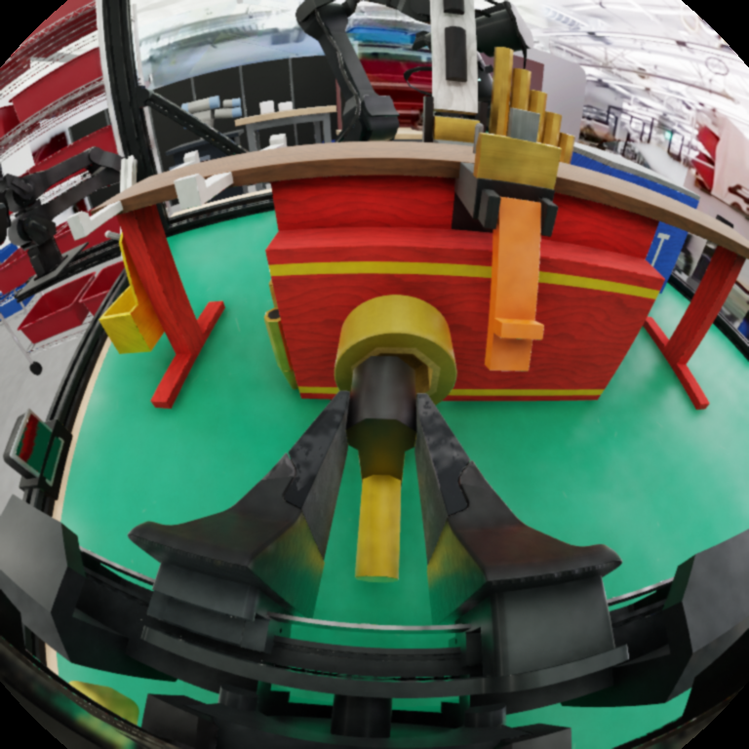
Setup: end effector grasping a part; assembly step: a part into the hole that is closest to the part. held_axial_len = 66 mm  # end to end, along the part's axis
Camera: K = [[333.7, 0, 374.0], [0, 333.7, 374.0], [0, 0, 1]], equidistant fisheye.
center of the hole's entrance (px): (395, 379)
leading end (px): (384, 377)
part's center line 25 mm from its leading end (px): (381, 434)
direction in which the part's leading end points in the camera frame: [0.05, -0.72, 0.69]
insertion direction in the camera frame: [0.04, -0.73, 0.69]
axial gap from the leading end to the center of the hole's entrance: 2.7 mm
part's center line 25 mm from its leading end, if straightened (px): (382, 434)
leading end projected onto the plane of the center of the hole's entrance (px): (384, 372)
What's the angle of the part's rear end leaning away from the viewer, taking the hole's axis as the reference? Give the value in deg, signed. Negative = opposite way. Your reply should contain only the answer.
0
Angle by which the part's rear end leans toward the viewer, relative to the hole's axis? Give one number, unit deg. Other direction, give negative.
0
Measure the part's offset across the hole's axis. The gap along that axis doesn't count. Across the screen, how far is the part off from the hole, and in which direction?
4.2 mm to the left
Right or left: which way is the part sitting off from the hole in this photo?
left
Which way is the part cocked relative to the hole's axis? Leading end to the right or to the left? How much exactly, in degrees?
1° right
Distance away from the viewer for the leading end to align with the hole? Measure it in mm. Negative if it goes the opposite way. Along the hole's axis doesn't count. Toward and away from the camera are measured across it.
+4.1
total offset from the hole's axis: 5.9 mm
